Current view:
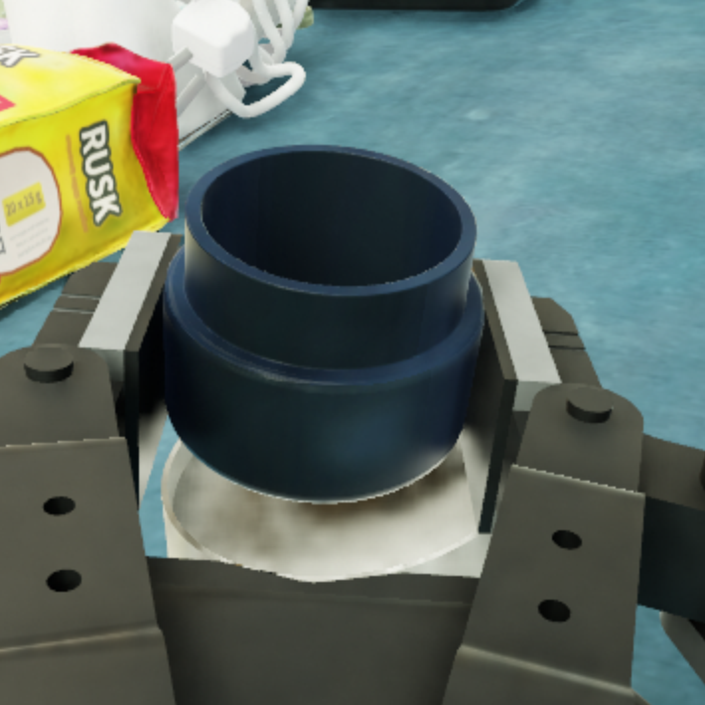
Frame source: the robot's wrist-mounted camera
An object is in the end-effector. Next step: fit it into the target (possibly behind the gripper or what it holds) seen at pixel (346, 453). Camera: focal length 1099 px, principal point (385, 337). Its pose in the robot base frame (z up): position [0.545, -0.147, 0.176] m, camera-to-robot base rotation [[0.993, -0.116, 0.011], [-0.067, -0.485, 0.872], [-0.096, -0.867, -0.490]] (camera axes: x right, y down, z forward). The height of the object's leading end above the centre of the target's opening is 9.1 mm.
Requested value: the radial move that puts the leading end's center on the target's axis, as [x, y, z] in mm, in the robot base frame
[3.2, -0.1, 0.0]
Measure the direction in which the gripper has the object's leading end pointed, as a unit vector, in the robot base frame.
[-0.19, 0.14, -0.97]
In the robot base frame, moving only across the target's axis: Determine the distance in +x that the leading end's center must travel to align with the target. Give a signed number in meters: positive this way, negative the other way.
0.0032
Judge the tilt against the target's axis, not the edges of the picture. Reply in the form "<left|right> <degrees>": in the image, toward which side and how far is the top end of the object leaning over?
right 10
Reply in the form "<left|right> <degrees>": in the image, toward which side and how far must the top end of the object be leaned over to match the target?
left 10
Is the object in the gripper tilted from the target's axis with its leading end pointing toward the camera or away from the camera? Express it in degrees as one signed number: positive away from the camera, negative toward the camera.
9
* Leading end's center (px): (316, 403)
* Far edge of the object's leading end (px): (308, 316)
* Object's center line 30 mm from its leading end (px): (332, 218)
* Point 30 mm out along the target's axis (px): (320, 266)
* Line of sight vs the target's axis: 55°
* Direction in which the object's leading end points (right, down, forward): [-0.10, 0.80, 0.59]
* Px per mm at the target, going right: 7.0
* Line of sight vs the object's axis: 50°
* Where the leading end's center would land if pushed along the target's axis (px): (324, 456)
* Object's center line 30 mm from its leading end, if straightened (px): (286, 204)
